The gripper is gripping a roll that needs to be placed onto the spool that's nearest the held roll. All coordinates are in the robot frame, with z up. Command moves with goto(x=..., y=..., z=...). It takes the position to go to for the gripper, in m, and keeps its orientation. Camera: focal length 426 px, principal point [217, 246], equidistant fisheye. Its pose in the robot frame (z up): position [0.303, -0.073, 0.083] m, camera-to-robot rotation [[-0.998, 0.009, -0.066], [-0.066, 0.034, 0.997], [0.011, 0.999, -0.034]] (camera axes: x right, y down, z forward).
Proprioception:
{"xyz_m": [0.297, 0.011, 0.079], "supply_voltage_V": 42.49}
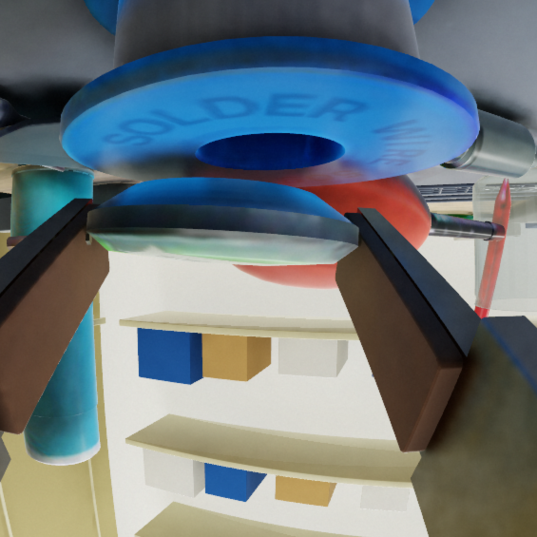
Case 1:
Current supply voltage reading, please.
42.49 V
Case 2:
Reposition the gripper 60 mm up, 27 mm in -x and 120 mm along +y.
goto(x=0.270, y=0.131, z=0.139)
